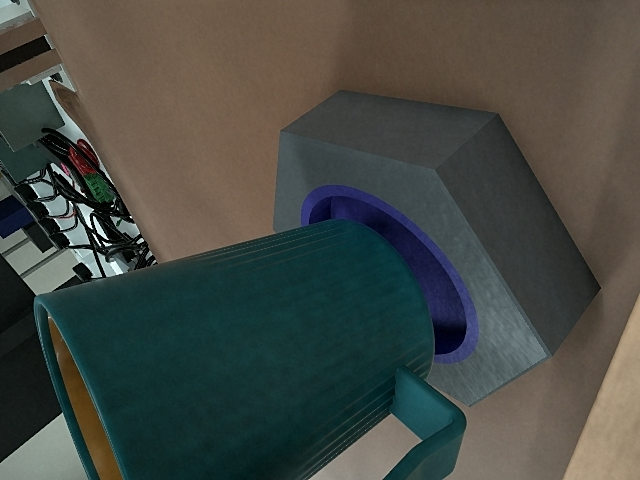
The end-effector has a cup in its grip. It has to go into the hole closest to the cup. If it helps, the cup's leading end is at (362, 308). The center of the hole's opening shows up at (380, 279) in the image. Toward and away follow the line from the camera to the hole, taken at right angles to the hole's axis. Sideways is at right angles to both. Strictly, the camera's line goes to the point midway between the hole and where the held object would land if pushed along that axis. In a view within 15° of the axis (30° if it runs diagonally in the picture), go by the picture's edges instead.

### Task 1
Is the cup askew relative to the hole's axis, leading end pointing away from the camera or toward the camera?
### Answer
Away
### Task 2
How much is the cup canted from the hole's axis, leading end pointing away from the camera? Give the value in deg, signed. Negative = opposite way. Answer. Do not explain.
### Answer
12.6
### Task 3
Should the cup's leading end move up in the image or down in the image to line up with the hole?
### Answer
Up
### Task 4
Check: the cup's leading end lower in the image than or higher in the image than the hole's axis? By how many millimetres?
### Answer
Lower, 3 mm
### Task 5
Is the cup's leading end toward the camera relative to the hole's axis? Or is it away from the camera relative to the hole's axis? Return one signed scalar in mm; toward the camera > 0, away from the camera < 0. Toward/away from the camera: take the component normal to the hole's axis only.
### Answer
1
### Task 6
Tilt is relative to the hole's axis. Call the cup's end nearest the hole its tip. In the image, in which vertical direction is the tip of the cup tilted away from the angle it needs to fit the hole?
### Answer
Down
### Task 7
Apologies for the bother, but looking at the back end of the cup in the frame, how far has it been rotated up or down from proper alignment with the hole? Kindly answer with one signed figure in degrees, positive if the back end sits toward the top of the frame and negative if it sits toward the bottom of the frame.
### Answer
+14.8°
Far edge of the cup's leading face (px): (324, 338)
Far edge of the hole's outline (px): (352, 307)
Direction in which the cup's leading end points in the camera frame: [0.77, -0.28, 0.56]
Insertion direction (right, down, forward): [0.68, -0.58, 0.44]
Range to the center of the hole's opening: 19.8 cm
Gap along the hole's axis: 14 mm
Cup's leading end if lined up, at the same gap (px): (356, 302)
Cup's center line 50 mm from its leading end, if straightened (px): (262, 407)
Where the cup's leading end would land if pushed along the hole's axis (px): (386, 284)
